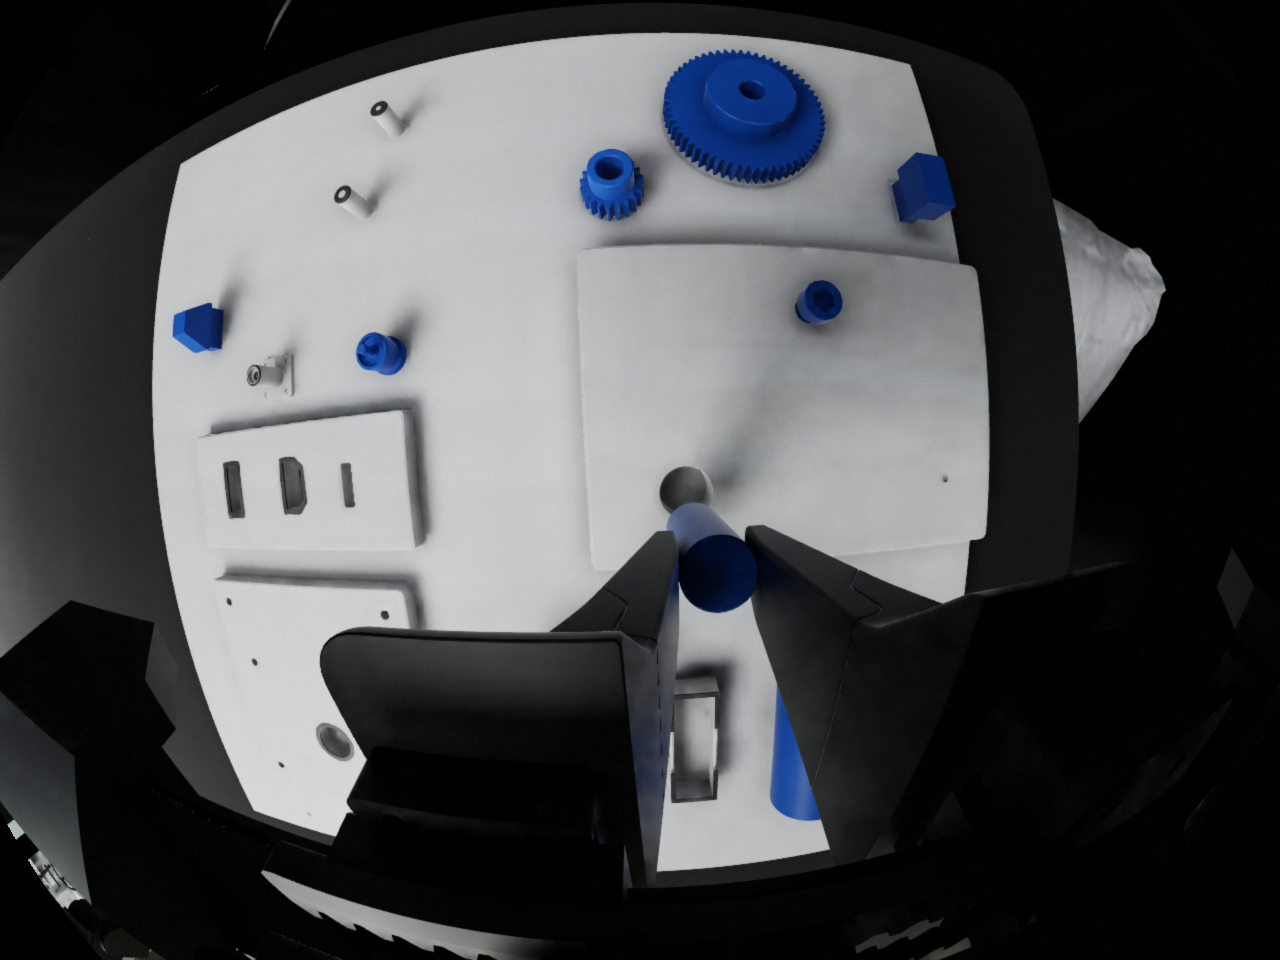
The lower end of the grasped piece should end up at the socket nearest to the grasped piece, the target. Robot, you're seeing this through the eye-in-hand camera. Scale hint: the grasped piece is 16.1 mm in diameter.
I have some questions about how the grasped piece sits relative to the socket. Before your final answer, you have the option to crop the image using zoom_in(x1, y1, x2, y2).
zoom_in(580, 430, 770, 620)
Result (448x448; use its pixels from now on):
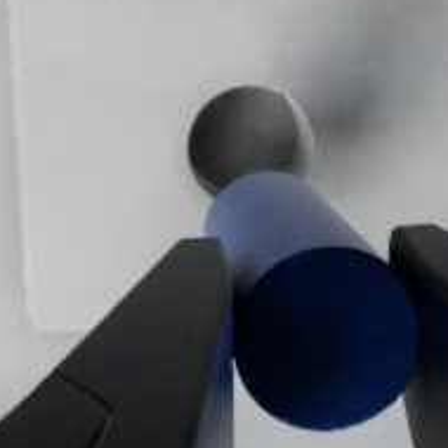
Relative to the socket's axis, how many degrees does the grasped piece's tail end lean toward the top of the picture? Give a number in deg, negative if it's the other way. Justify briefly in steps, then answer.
Leading end at (267, 234)
30 mm back along its center line: (299, 289)
If it were straight, that would be at (300, 297)
The difference has a component of 7.8 px toward the top of the picture
At about 9.71 px/mm, that's 7.8 / 9.71 = 0.8 mm
Its tail end leans asin(0.8 / 30) = 2° that way, so its leading end points toward the bottom of the picture
=> +2
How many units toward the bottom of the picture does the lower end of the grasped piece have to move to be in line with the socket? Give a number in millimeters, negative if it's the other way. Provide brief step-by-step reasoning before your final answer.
Leading end at (267, 234), socket at (250, 147)
Gap along the axis ≈ 13.5 mm
Pushed straight in, it lands at (256, 214)
Its miss has a component of 66.5 px toward the bottom of the picture
Scale that way ≈ 7.31 px/mm
Offset = 66.5 / 7.31 = 9.1 mm
=> -9.1
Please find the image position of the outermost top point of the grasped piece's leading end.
(268, 170)
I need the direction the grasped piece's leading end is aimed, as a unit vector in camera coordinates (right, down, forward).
[0.00, -0.08, 1.00]
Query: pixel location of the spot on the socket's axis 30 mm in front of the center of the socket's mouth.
(277, 184)
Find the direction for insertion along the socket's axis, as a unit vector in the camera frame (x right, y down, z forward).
[0.00, -0.11, 0.99]
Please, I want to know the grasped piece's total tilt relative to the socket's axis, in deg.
2
